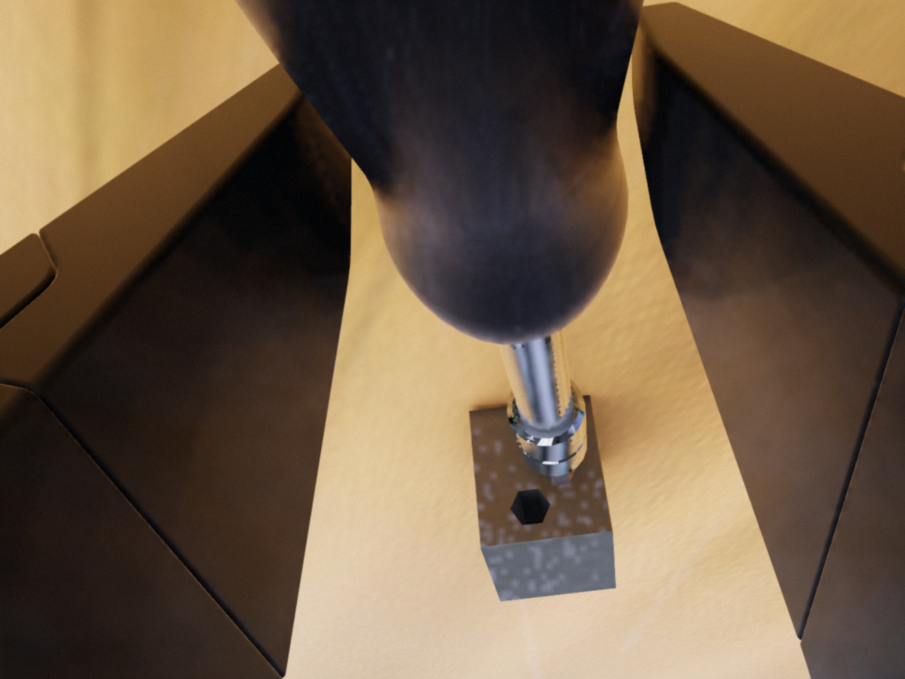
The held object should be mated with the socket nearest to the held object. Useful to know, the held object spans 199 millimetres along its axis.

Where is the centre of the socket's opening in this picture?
(530, 506)

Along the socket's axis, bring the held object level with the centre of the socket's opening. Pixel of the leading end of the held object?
(564, 501)

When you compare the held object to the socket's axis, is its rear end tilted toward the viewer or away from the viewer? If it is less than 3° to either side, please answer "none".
Toward

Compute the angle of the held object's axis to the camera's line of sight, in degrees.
14°

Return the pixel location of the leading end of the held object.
(559, 471)

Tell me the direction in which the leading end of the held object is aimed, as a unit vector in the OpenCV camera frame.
[0.15, 0.36, 0.92]

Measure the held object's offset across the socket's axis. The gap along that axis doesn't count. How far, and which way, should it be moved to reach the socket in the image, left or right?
7.7 mm left

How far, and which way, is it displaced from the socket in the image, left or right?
7.7 mm right

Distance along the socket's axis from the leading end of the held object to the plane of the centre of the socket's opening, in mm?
16.2 mm

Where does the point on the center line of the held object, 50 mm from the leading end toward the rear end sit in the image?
(544, 401)
